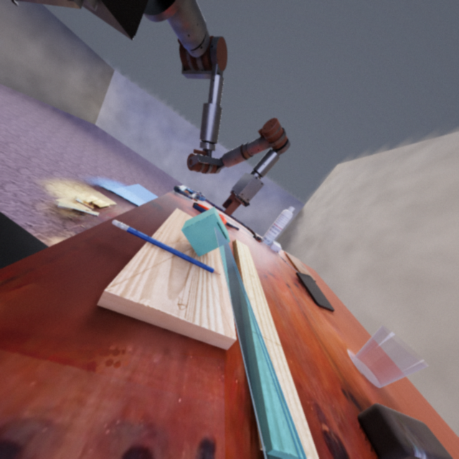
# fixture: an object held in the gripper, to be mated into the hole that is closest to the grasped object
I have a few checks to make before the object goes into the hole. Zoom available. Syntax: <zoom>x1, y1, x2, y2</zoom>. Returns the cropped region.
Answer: <zoom>170, 210, 270, 310</zoom>
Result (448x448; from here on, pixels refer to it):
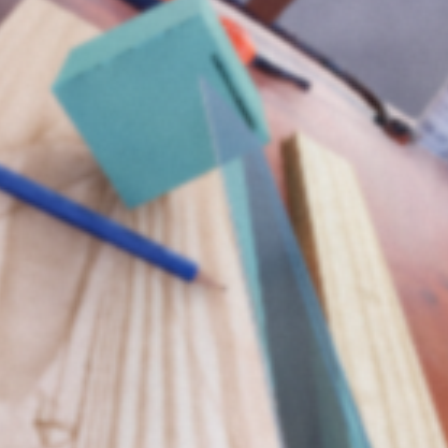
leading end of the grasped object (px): (229, 108)
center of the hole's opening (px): (233, 92)
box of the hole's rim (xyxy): [210, 52, 256, 131]
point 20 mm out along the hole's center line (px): (236, 114)
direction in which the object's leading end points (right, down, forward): [-0.16, -0.34, 0.93]
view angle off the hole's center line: 22 degrees

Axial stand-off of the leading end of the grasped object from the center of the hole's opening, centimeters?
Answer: Hard to tell at this size: probably 0.00 to 2.70 cm. A closer look would settle it.
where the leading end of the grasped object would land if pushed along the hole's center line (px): (227, 92)

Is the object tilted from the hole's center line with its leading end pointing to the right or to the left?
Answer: left

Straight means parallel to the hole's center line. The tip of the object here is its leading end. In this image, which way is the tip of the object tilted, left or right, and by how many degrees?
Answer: Left, 4 degrees

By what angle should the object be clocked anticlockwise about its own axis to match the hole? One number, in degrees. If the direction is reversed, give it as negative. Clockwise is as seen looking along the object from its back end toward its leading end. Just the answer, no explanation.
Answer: -12

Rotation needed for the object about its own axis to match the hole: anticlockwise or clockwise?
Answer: clockwise

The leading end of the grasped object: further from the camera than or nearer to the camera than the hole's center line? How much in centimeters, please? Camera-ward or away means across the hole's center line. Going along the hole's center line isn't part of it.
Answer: nearer, 0.03 cm
